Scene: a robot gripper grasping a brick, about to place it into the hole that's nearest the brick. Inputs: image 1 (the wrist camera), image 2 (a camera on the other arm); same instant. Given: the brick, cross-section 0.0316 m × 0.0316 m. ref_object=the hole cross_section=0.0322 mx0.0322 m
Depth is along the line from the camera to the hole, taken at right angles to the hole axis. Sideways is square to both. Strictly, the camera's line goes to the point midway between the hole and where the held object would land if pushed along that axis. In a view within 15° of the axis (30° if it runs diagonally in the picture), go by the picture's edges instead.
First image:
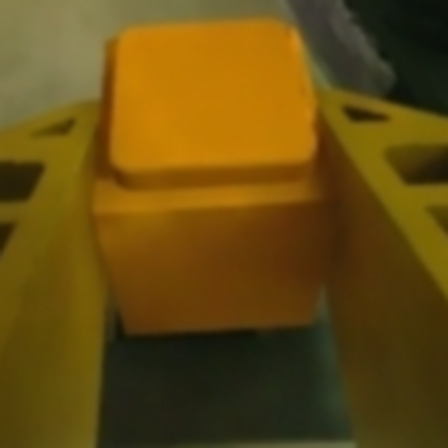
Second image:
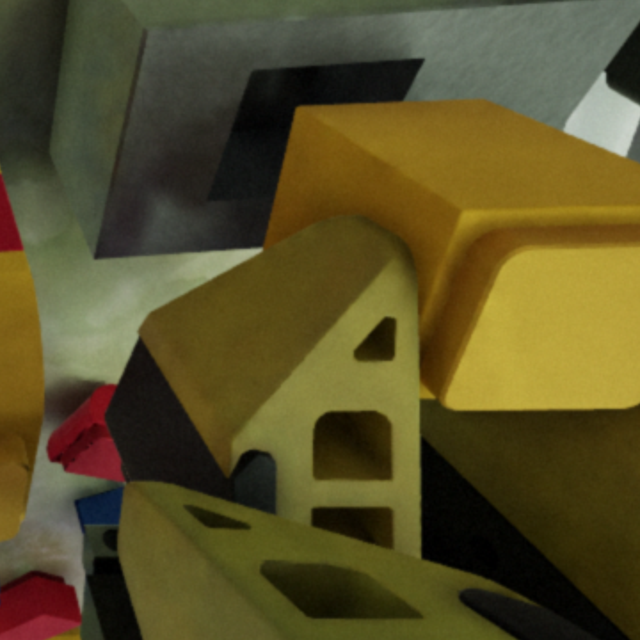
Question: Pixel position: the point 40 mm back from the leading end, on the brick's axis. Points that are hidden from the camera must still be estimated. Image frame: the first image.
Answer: (207,99)

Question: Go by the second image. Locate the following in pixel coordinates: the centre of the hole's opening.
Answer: (307,135)

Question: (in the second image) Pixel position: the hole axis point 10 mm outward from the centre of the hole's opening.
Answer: (336,165)

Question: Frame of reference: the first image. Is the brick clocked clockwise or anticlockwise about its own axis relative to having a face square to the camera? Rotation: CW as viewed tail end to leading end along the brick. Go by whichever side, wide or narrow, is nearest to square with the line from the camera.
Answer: anticlockwise

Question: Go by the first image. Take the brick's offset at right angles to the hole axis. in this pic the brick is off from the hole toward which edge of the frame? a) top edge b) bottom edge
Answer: b

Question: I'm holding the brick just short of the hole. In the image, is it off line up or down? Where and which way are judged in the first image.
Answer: down

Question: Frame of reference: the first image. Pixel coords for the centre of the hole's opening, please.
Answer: (187,249)

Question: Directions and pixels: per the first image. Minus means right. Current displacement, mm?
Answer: -4.1 mm

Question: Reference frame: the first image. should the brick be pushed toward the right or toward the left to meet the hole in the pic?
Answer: toward the left

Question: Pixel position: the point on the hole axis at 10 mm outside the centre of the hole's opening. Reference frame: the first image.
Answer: (189,235)

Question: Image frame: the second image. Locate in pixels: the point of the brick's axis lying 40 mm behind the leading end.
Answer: (556,317)

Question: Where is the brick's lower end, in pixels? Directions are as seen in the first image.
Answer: (212,239)

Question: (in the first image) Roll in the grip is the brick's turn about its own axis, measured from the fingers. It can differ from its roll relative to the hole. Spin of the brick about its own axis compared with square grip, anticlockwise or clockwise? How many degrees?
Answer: anticlockwise, 1°

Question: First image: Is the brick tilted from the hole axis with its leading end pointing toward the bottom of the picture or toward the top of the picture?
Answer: down

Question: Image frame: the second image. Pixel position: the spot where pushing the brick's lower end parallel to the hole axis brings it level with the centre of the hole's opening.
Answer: (324,141)

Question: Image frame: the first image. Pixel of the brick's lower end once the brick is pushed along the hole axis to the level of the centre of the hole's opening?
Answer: (207,258)

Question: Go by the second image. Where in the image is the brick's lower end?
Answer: (365,182)

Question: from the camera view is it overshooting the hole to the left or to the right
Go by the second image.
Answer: to the right
